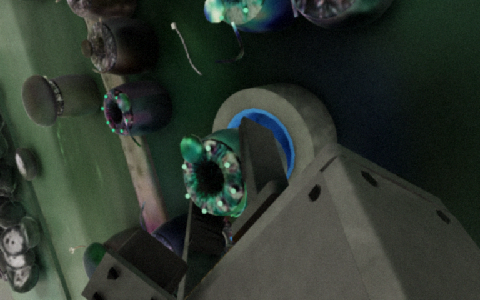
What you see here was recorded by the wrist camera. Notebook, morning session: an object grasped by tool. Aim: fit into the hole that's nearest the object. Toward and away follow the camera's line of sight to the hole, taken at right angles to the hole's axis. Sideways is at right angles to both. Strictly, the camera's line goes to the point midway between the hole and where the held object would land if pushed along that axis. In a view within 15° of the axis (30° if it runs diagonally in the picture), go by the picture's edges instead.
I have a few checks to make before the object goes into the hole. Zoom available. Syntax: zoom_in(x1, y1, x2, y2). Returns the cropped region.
zoom_in(160, 80, 340, 260)
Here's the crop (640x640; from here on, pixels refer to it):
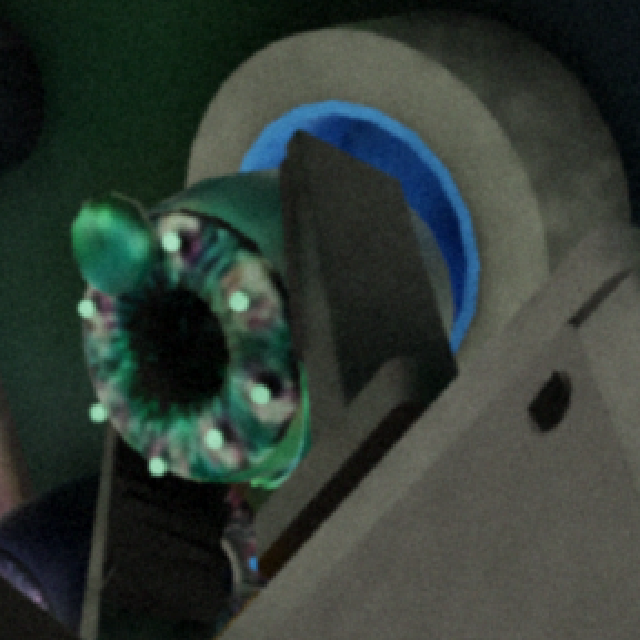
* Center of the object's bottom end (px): (339,298)
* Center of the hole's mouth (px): (345,250)
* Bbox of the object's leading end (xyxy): [235, 168, 457, 425]
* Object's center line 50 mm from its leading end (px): (165,352)
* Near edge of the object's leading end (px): (446,252)
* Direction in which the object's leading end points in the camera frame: [0.57, -0.13, 0.81]
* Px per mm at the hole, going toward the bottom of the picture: 5.1
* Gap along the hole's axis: 10 mm
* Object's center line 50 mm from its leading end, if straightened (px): (154,388)
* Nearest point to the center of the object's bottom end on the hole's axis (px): (316,263)
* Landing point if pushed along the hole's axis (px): (368,284)
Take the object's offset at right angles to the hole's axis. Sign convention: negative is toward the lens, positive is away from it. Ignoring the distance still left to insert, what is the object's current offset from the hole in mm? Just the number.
-2
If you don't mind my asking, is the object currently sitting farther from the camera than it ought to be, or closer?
closer
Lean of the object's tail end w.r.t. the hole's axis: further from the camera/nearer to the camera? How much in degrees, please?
Nearer, 6°
